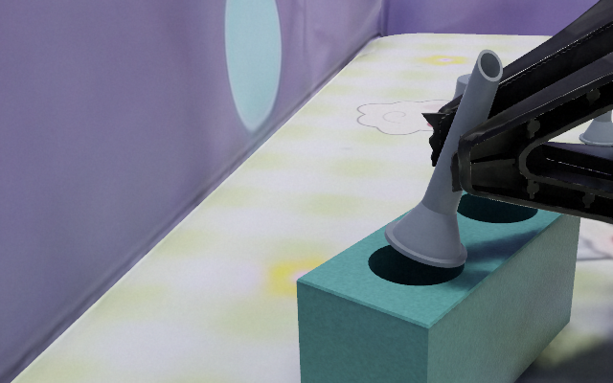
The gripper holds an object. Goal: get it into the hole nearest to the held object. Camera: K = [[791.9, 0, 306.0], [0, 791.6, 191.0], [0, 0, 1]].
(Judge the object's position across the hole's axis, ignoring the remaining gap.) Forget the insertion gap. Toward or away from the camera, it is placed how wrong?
Too much toward the camera
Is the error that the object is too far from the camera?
No
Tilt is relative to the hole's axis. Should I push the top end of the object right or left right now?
Left
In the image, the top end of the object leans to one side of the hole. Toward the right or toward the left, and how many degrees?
Toward the right, 17°
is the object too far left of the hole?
no
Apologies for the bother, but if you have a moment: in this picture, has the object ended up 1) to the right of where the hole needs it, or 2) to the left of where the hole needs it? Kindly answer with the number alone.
1
